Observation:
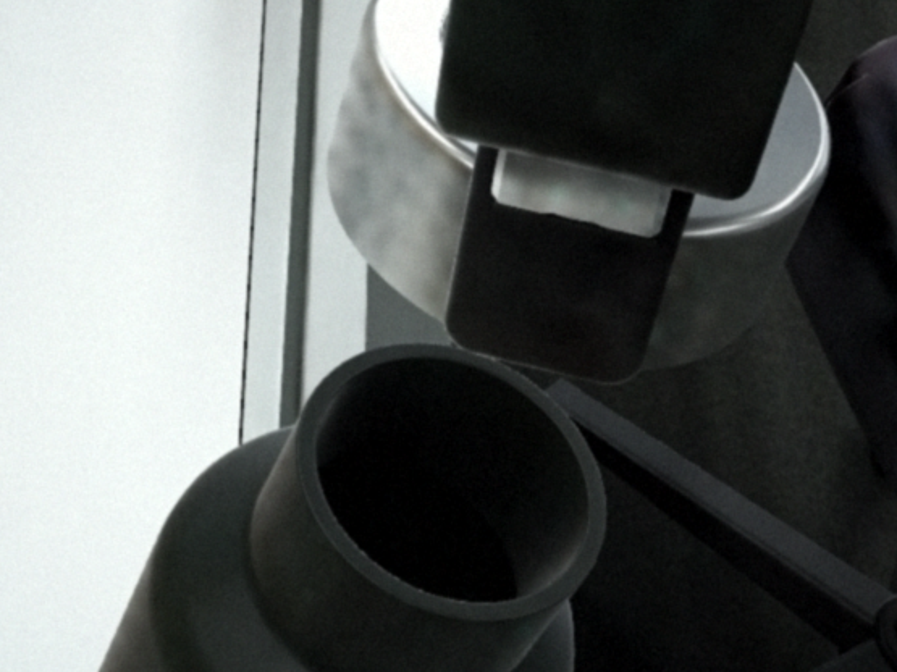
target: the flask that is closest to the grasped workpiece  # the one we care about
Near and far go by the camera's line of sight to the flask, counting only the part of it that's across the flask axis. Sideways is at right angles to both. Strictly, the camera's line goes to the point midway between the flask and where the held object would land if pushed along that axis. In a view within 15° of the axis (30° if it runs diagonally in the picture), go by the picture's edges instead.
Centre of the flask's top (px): (454, 474)
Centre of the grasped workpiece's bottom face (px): (549, 213)
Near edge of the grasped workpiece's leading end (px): (464, 338)
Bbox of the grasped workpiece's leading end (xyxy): [325, 74, 767, 375]
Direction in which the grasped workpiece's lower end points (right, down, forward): [-0.23, 0.70, 0.68]
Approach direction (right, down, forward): [-0.31, 0.56, 0.76]
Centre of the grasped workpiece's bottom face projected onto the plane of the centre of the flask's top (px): (398, 468)

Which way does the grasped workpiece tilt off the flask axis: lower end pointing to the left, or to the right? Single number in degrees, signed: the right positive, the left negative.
8

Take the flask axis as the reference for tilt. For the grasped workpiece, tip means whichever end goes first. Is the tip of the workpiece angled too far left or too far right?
Too far right

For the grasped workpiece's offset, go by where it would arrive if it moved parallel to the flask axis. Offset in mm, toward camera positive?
4.6 mm

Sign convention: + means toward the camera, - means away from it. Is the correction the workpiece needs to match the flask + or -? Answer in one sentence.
The correction is -.

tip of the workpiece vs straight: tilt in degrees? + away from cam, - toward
-6°
